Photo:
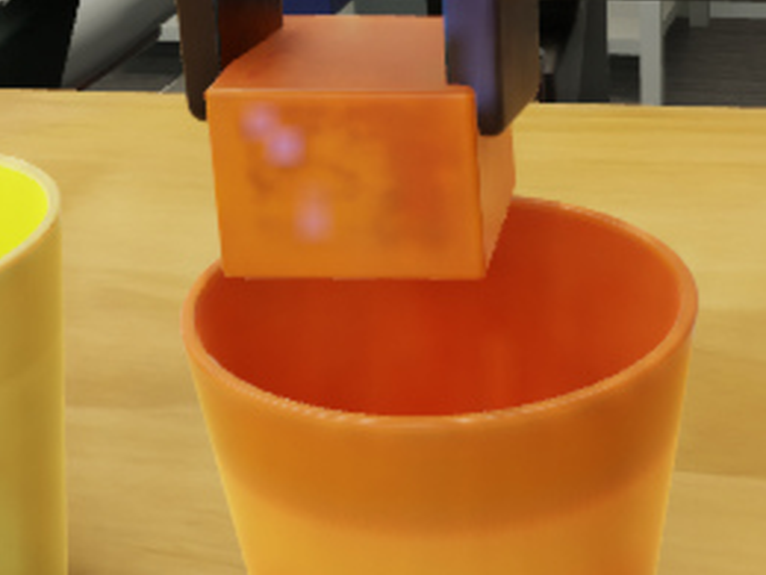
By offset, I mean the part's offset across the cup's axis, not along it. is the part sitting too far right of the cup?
no

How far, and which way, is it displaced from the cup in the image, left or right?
7.9 mm left

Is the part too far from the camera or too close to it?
Too close to the camera, by 2.9 mm.

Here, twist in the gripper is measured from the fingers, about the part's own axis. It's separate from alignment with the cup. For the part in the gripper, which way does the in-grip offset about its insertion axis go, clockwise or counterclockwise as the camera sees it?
counterclockwise

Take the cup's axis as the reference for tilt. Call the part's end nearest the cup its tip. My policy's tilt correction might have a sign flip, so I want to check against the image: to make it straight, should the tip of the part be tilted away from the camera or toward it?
The tip should be tilted away from the camera.
